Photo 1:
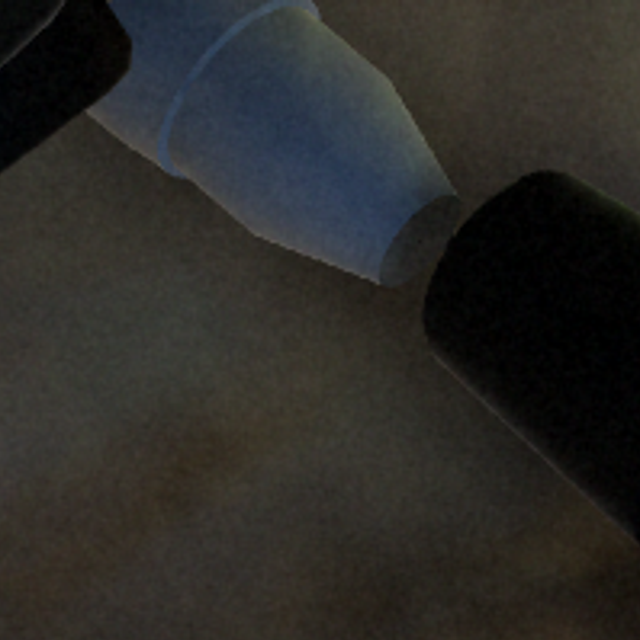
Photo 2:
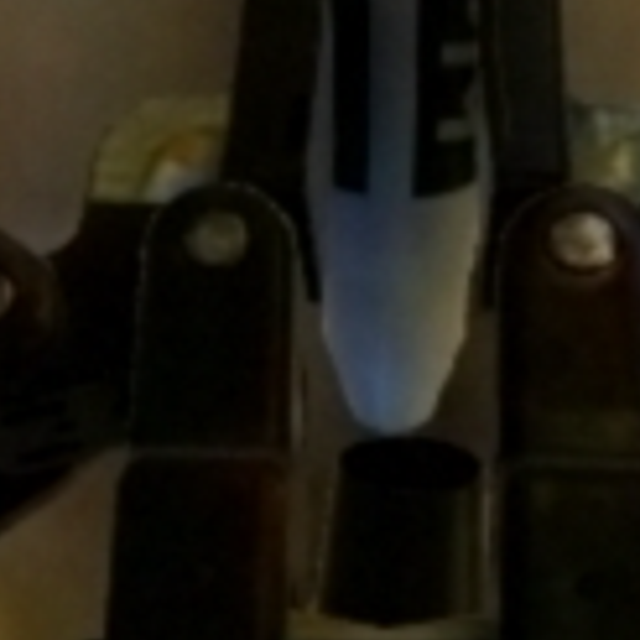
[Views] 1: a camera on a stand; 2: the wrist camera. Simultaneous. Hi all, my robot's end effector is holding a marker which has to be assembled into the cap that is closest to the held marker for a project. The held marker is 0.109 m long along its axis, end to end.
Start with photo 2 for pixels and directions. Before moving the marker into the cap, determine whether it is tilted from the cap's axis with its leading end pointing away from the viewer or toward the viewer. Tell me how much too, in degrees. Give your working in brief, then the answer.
If it were straight, the marker would be seen about 68° from end-on
It's seen about 60° from end-on
Its back end leans 68 - 60 = 8° toward the viewer, so its leading end points away from the viewer
Answer: Away, 8°
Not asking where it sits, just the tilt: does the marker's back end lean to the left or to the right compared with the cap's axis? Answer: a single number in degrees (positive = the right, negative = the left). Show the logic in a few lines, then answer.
Leading end at (391, 411)
30 mm back along its center line: (398, 152)
If it were straight, that would be at (406, 139)
The difference has a component of 7.0 px to the left
At about 10.02 px/mm, that's 7.0 / 10.02 = 0.7 mm
Its back end leans asin(0.7 / 30) = 1° that way, so its leading end points to the right
Answer: -1
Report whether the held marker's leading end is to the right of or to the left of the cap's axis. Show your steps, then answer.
Leading end at (391, 411), cap at (410, 463)
Gap along the axis ≈ 6.0 mm
Pushed straight in, it lands at (388, 461)
Its miss has a component of 22.0 px to the left
Scale that way ≈ 9.57 px/mm
Offset = 22.0 / 9.57 = 2.3 mm
Answer: Left
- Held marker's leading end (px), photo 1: (420, 240)
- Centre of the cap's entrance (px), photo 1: (503, 265)
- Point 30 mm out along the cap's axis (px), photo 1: (213, 48)
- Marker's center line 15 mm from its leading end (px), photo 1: (270, 113)
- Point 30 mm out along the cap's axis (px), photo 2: (426, 197)
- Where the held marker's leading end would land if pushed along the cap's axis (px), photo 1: (479, 285)
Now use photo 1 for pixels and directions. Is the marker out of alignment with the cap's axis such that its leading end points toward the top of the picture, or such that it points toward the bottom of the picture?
Down
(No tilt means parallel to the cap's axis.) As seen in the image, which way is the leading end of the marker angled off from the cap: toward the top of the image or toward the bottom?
bottom
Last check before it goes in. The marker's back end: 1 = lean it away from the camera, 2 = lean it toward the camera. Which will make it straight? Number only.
1
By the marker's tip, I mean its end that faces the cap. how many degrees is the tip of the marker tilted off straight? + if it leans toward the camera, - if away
-8°
